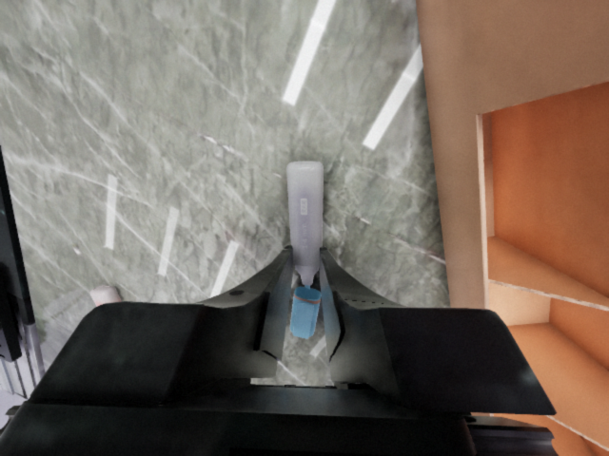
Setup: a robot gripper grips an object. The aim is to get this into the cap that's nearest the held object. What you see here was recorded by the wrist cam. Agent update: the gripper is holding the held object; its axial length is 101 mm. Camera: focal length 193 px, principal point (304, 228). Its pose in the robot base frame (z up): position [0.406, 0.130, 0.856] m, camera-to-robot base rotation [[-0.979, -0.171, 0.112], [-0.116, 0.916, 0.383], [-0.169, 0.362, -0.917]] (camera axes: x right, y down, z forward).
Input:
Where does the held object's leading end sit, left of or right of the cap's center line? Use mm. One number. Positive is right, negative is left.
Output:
+0.1

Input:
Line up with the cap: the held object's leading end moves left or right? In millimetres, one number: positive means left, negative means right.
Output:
+0.1

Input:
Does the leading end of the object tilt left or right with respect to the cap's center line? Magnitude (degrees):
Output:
8° right

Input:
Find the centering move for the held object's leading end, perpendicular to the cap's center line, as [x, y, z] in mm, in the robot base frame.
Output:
[0.1, 0.0, -0.2]

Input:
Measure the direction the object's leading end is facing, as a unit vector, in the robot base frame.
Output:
[-0.13, 0.99, -0.05]

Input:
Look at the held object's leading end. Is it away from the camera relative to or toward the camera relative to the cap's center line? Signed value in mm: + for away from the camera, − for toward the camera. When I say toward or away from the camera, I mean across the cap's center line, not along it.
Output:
-0.2

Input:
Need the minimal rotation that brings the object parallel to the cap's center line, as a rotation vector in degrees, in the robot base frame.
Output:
[3, 0, -8]

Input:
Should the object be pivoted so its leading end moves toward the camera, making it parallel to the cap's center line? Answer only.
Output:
Yes

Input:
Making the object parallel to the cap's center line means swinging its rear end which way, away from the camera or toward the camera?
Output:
Away
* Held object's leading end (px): (308, 288)
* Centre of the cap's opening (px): (307, 293)
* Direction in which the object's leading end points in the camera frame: [0.02, 0.91, 0.41]
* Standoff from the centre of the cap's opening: 5.1 mm
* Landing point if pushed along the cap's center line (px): (307, 293)
